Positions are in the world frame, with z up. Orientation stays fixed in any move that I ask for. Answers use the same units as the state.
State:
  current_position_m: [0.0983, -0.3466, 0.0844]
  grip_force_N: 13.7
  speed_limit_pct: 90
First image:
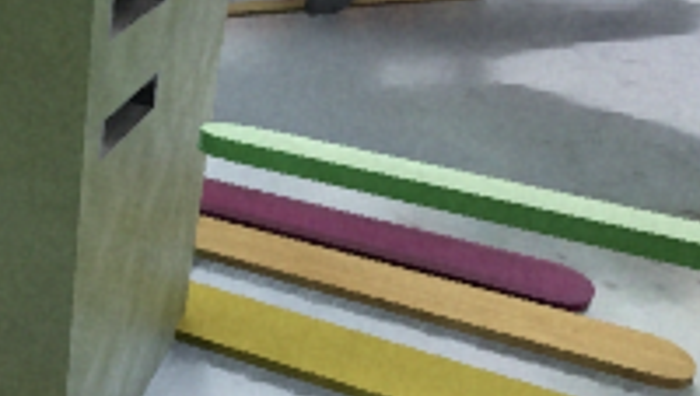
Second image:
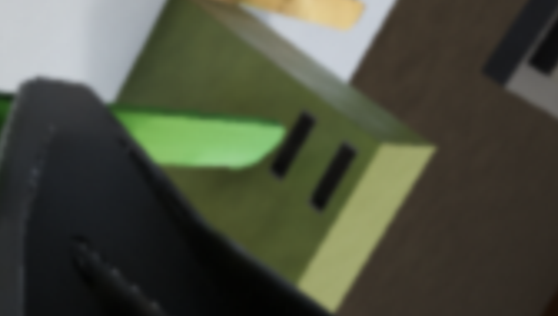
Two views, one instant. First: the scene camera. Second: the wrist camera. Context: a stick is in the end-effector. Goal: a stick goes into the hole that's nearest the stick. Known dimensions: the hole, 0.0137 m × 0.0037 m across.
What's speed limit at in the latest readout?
90%

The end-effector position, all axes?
[0.0983, -0.3466, 0.0844]
